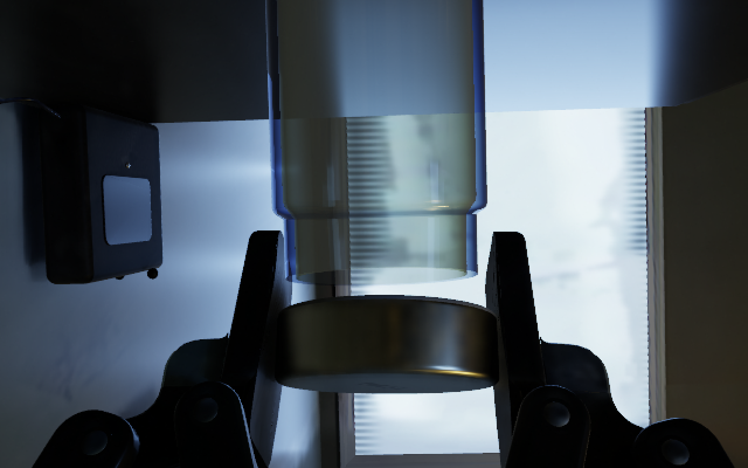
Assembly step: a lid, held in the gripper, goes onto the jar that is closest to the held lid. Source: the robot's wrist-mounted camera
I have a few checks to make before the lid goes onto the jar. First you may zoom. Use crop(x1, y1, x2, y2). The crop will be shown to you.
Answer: crop(220, 18, 670, 468)
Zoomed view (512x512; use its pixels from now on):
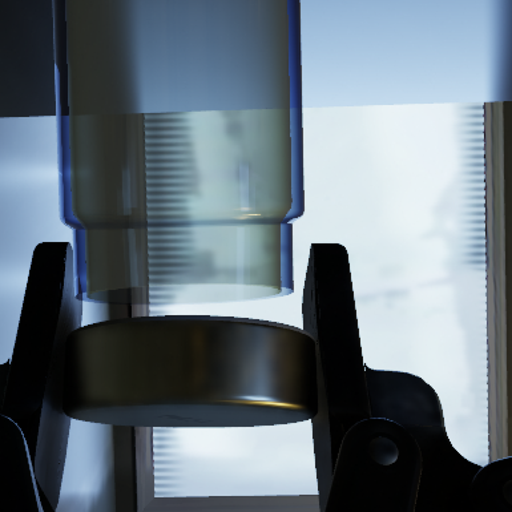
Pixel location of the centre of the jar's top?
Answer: [182, 226]
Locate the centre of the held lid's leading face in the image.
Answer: [190, 341]
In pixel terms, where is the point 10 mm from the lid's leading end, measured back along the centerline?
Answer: [189, 396]
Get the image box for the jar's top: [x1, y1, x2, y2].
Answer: [66, 223, 301, 230]
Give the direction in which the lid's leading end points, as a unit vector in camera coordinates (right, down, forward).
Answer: [0.01, -0.95, 0.30]
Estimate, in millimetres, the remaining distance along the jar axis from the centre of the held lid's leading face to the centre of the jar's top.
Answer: 20.8 mm
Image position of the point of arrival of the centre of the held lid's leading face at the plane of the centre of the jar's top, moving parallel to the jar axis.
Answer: [187, 226]
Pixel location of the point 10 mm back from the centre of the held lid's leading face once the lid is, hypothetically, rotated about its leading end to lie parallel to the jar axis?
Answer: [191, 395]
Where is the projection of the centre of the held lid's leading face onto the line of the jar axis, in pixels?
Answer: [185, 340]
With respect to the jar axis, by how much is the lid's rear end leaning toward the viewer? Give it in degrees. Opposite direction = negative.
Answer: +19
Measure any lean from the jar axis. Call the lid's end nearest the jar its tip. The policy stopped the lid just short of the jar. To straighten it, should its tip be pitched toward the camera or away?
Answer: Its tip should be pitched toward the camera.
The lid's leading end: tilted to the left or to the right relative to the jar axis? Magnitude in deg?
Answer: 2° right
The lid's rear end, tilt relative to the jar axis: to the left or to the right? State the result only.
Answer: left
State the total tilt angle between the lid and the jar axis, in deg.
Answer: 19
